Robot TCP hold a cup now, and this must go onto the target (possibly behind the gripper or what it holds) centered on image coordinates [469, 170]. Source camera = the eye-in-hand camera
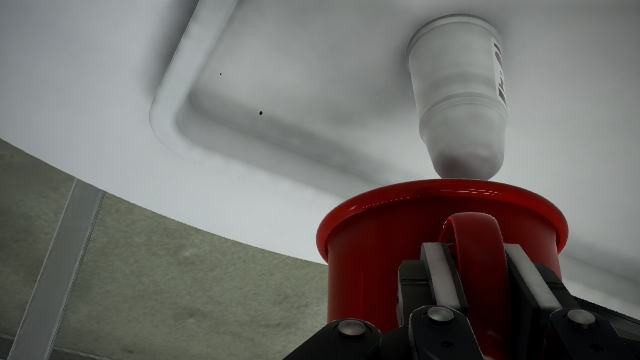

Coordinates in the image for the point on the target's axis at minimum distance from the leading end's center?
(477, 233)
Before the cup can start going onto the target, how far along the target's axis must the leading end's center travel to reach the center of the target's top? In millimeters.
30.5 mm
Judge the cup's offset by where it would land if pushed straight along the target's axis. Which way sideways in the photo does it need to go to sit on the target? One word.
right
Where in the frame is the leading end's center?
(437, 235)
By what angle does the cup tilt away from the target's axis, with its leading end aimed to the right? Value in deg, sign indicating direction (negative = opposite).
1
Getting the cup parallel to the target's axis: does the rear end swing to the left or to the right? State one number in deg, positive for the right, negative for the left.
1
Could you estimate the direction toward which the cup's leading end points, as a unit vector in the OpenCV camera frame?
[0.04, -0.86, 0.51]
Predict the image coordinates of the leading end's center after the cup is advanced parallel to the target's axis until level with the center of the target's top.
(432, 172)
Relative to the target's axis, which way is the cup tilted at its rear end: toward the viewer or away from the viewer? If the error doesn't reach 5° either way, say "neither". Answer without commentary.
away
